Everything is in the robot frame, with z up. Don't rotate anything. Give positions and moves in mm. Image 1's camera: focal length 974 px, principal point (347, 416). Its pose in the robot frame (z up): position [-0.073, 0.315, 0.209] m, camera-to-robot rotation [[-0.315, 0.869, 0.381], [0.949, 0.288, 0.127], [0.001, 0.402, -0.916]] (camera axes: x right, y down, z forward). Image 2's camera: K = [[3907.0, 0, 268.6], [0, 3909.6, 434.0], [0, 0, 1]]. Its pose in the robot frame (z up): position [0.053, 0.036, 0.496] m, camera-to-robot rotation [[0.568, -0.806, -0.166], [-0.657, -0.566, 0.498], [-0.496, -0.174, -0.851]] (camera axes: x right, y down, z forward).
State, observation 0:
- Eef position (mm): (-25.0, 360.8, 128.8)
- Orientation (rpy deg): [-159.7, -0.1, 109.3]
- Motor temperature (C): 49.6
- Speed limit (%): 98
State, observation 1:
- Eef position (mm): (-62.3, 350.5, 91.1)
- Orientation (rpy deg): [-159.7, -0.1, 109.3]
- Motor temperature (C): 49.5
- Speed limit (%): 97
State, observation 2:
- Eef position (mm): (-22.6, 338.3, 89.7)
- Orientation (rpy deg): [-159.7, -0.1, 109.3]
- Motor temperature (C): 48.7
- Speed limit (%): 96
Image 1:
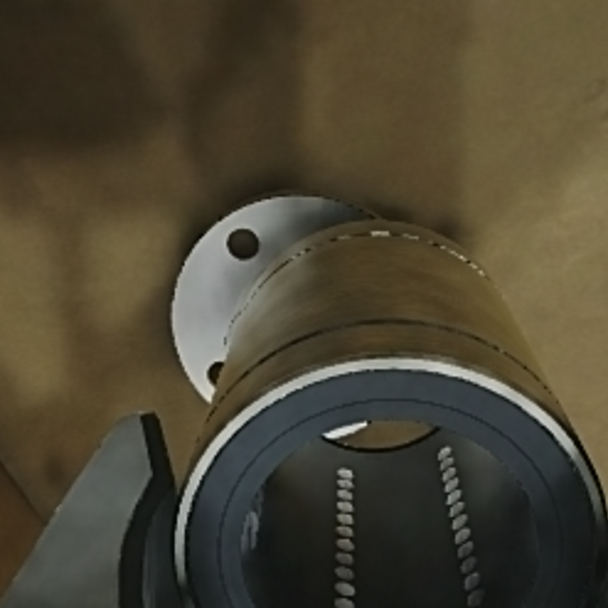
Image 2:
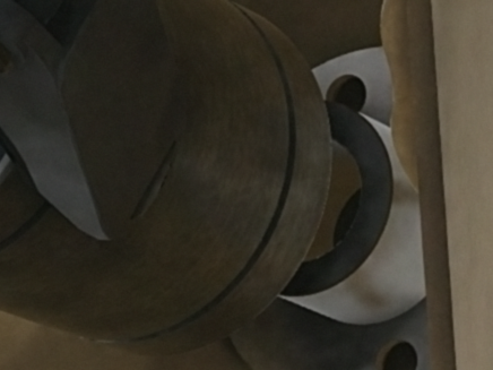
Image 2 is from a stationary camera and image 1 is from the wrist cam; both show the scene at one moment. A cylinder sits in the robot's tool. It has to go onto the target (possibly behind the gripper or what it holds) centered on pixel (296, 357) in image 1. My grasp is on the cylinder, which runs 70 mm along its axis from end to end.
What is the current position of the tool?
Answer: (-22.6, 338.3, 89.7)
